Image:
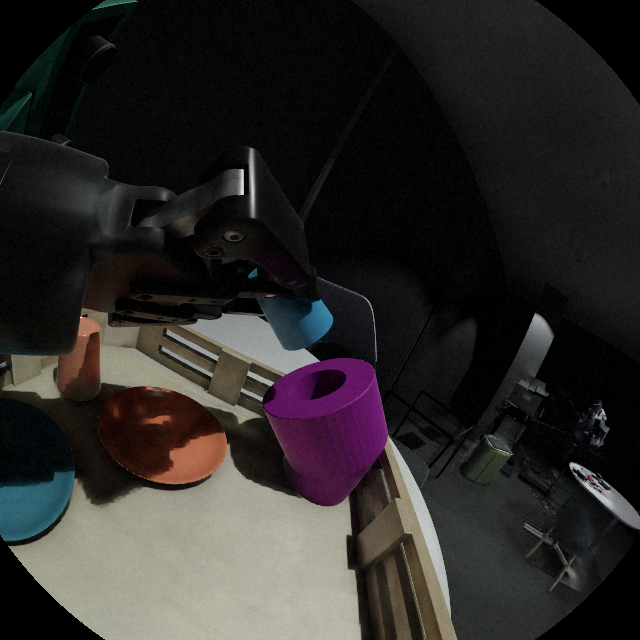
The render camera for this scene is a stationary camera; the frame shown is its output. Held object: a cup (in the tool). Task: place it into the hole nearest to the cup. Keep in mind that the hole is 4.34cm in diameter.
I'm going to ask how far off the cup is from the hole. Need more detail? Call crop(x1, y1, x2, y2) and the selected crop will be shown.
crop(250, 250, 420, 420)
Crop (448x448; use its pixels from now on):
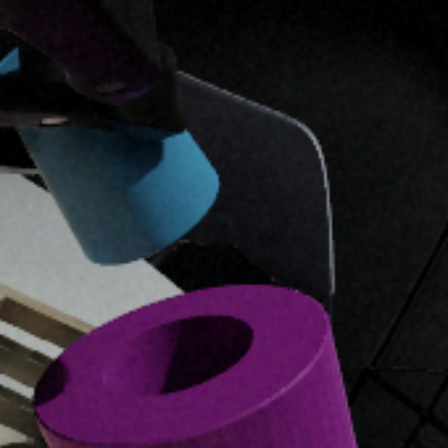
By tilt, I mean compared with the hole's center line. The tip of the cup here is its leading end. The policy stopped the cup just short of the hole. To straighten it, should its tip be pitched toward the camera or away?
Its tip should be pitched toward the camera.
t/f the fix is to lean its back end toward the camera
false
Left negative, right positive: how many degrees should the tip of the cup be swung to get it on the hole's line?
-14°
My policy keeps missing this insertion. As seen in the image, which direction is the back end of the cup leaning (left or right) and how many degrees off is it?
Left, 14 degrees
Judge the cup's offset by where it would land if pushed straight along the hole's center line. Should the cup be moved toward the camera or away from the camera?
toward the camera
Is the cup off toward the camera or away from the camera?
away from the camera
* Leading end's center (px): (150, 213)
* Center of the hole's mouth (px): (176, 352)
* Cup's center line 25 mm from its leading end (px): (102, 137)
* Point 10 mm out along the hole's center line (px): (166, 321)
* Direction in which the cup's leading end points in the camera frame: [0.45, 0.77, 0.44]
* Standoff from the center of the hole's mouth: 39.1 mm
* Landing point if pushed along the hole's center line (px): (190, 341)
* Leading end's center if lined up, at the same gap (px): (134, 222)
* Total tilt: 19°
